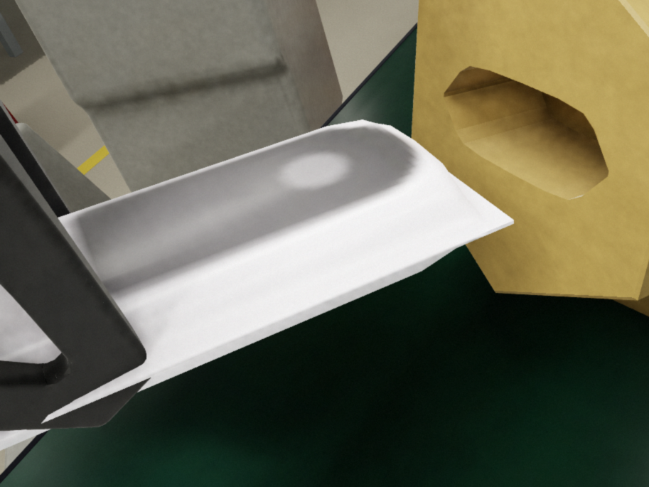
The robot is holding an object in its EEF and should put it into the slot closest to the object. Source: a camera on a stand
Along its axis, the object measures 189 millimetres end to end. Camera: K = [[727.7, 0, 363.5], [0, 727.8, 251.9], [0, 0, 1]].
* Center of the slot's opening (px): (516, 130)
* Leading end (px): (440, 167)
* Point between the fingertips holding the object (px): (99, 328)
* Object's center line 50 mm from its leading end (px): (231, 246)
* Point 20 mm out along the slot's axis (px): (451, 148)
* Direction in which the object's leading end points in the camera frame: [0.88, -0.36, 0.30]
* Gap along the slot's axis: 24.3 mm
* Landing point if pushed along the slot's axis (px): (521, 143)
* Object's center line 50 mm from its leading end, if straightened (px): (235, 228)

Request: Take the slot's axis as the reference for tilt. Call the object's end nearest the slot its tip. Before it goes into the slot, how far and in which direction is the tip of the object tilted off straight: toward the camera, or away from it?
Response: 9° toward the camera

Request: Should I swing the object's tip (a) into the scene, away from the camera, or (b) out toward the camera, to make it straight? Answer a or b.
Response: a

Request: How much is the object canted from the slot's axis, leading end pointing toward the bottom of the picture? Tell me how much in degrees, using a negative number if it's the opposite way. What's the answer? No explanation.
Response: -4

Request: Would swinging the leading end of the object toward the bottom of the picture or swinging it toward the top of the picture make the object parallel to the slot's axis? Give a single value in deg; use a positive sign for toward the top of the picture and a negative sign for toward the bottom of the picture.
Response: -4

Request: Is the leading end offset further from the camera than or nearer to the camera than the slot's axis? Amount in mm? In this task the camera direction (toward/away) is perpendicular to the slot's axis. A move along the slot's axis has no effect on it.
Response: Nearer, 0.2 mm

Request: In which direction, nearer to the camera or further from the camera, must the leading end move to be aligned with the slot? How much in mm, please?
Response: Further, 0.2 mm
